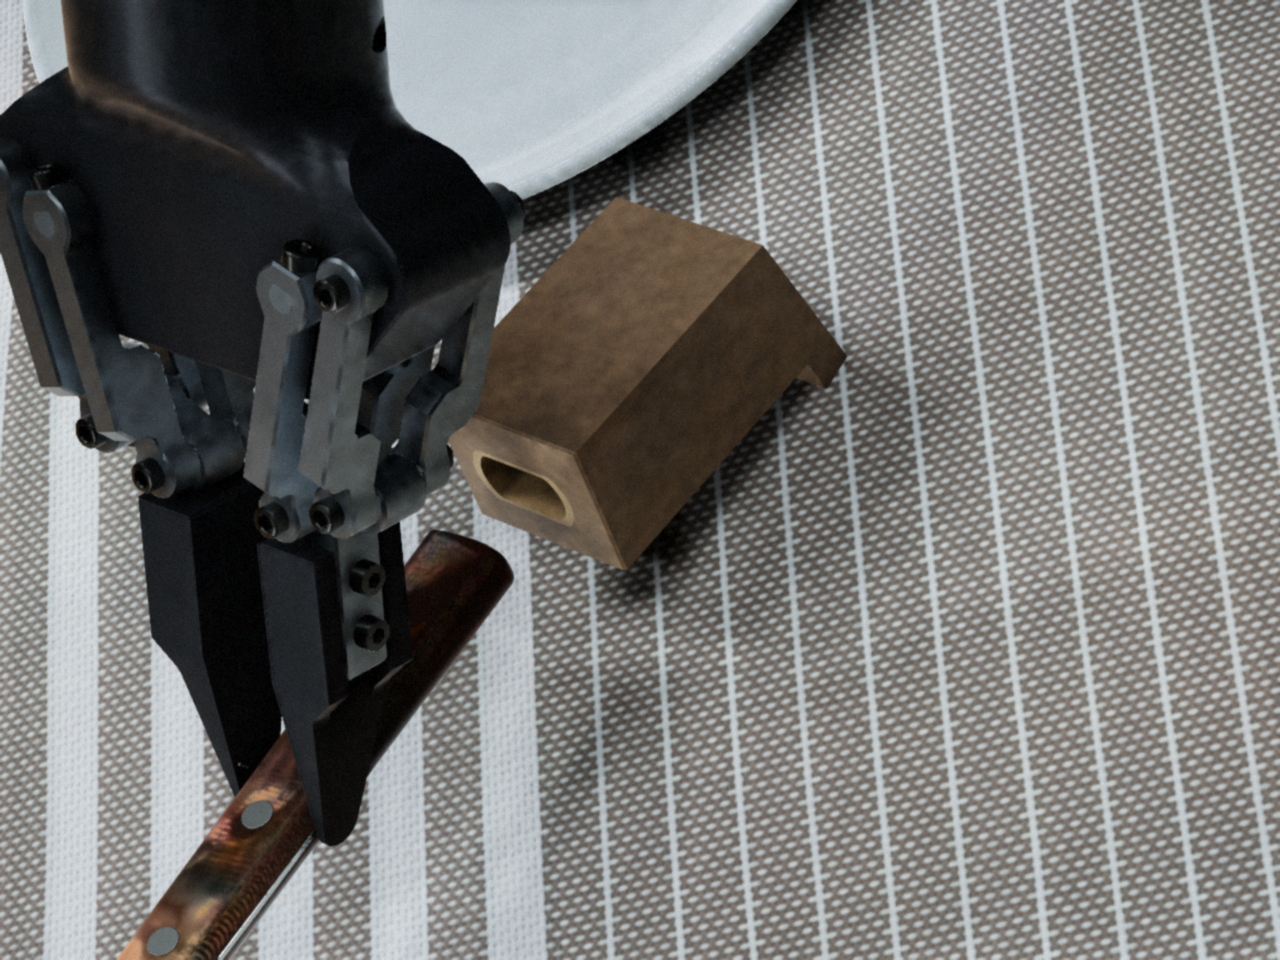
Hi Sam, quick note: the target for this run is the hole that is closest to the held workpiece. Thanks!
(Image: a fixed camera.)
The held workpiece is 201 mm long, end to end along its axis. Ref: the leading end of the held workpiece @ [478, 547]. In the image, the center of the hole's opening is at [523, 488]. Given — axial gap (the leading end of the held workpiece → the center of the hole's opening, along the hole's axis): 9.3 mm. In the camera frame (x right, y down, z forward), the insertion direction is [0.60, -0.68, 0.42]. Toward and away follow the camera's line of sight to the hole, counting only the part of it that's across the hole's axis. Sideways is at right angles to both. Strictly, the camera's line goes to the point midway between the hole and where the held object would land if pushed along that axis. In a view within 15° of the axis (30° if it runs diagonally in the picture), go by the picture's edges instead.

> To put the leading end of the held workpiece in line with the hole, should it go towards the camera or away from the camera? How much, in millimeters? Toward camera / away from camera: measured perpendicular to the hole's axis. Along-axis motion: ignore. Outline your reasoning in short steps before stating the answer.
Leading end at [478, 547], hole at [523, 488]
Gap along the axis ≈ 9.3 mm
Pushed straight in, it lands at [511, 510]
Its miss has a component of 24.6 px away from the camera
Scale that way ≈ 2.34 px/mm
Offset = 24.6 / 2.34 = 10.5 mm
Answer: Towards, 10.5 mm

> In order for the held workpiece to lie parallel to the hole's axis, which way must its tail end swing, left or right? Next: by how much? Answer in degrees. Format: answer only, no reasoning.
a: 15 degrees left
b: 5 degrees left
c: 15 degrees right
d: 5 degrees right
b

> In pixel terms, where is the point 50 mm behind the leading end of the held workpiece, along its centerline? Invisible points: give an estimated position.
[314, 769]

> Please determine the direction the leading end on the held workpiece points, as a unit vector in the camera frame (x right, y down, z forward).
[0.54, -0.74, 0.41]

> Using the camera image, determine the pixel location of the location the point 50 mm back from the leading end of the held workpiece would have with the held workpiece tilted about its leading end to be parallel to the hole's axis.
[294, 751]
